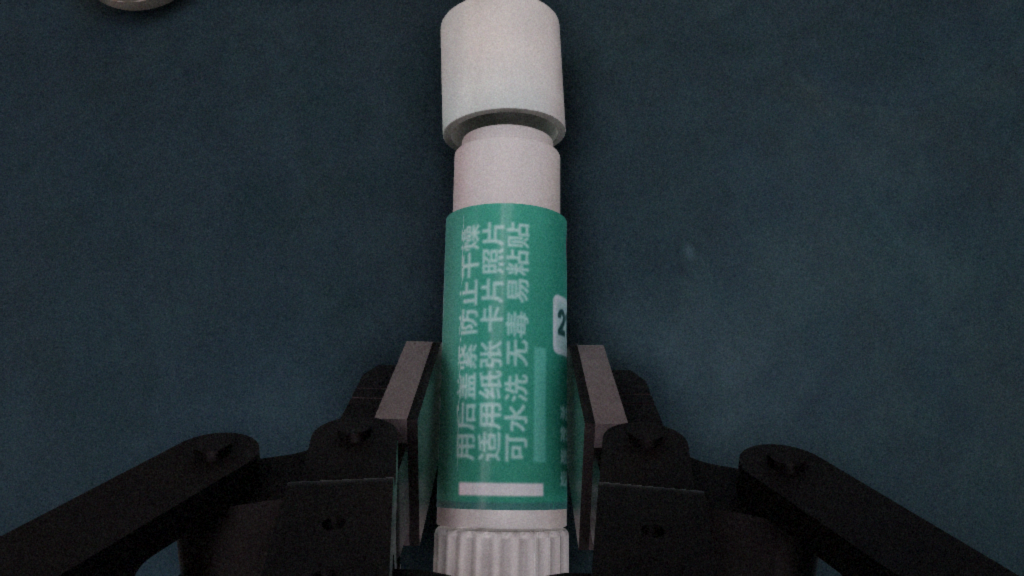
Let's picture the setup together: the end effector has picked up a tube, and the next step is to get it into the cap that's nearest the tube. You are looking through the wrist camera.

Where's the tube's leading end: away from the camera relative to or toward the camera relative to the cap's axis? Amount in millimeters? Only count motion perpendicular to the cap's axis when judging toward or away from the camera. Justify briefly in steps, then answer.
Leading end at [507, 142], cap at [504, 135]
Gap along the axis ≈ 1.6 mm
Pushed straight in, it lands at [507, 135]
Its miss has a component of 0.0 px away from the camera
Scale that way ≈ 2.02 px/mm
Offset = 0.0 / 2.02 = 0.0 mm
Final answer: 0.0 mm
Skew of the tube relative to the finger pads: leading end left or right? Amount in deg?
0°
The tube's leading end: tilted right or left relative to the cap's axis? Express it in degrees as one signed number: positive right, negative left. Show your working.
Leading end at [507, 142]
50 mm back along its center line: [503, 389]
If it were straight, that would be at [517, 388]
The difference has a component of 13.9 px left
At about 5.27 px/mm, that's 13.9 / 5.27 = 2.6 mm
Its rear end leans asin(2.6 / 50) = 3° that way, so its leading end points right
Final answer: 3
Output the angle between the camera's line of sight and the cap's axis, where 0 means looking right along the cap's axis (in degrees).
66°
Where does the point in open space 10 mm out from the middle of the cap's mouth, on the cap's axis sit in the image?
[506, 181]
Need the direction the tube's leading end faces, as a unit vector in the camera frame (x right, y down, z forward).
[0.01, -0.97, 0.22]
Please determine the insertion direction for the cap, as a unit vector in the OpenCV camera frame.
[-0.04, -0.97, 0.23]
